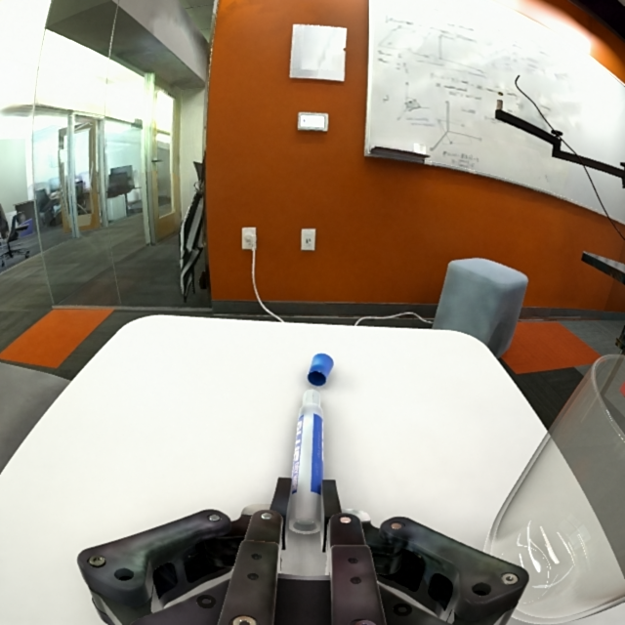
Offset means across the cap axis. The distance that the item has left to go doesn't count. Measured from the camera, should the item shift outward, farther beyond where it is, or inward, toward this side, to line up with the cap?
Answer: Inward
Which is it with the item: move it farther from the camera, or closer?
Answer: Move it closer to the camera, 4 mm.
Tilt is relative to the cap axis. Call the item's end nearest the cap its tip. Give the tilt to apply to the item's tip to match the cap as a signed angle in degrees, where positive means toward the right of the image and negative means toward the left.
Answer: +10.3°
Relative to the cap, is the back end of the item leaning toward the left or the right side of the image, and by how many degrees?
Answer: Toward the right side, 10.3 degrees
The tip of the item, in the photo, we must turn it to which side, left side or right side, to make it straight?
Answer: right
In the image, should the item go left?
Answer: Yes
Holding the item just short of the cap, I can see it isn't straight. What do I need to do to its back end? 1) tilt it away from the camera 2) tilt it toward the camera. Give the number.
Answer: 1
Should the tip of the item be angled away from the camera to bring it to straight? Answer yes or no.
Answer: no
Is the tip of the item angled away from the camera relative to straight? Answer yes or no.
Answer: yes
